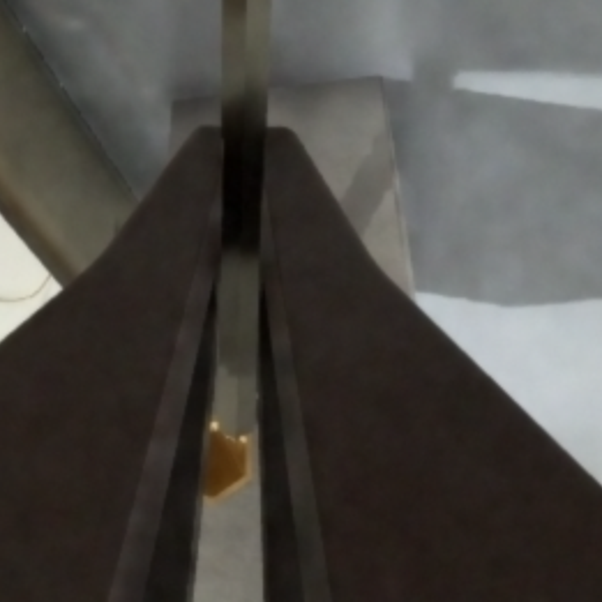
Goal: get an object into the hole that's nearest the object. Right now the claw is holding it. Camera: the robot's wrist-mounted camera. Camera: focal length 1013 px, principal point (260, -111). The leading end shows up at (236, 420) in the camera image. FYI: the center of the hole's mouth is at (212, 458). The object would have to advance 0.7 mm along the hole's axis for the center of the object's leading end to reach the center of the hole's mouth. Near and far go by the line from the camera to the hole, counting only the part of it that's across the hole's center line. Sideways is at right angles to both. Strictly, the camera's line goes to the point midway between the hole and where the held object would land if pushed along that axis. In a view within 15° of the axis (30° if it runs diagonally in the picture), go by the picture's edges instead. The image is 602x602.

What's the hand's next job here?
Swing the object's tail end 16° left and 5° toward the camera, pivoting on its leading end. Shift the object 4.6 mm left and 2.2 mm toward the camera. Then slide it straight in.
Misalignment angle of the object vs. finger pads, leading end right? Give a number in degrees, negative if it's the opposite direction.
-1
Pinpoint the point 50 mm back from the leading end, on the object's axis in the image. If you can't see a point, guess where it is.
(250, 113)
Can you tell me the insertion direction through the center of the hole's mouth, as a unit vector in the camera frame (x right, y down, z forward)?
[0.17, 0.75, 0.63]
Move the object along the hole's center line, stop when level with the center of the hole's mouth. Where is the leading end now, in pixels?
(237, 422)
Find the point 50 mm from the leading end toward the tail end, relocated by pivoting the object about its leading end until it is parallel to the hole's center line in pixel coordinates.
(136, 196)
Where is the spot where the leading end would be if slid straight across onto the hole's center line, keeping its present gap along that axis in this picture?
(211, 456)
